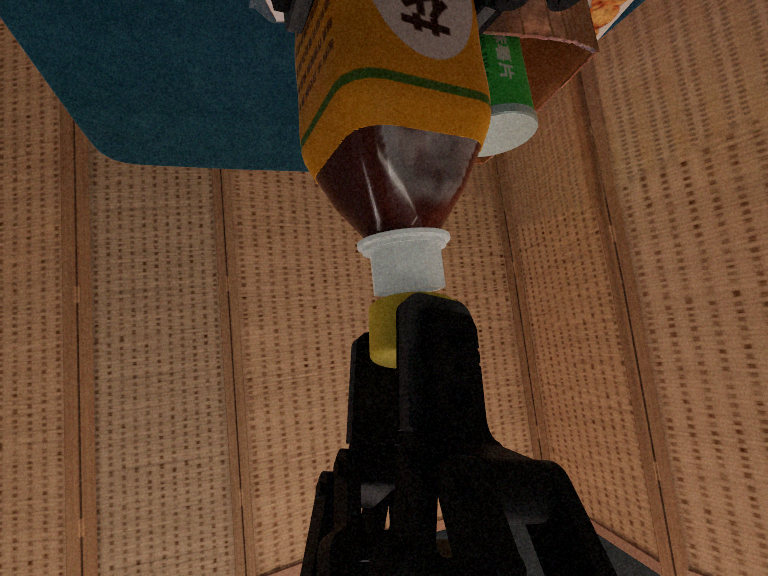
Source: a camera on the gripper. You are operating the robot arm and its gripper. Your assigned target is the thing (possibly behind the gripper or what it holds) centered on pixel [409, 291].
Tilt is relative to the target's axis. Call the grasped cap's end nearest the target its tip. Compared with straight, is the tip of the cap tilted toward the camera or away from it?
The tip is tilted 18° away from the camera.
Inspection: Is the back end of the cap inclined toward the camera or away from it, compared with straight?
The back end is inclined 18° toward the camera.
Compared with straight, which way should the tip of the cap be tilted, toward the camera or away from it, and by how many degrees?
Toward the camera, 18°
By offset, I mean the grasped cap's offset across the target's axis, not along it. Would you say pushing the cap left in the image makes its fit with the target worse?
No
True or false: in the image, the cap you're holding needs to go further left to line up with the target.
True
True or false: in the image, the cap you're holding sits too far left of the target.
False
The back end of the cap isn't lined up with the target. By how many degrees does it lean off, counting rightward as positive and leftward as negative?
-3°
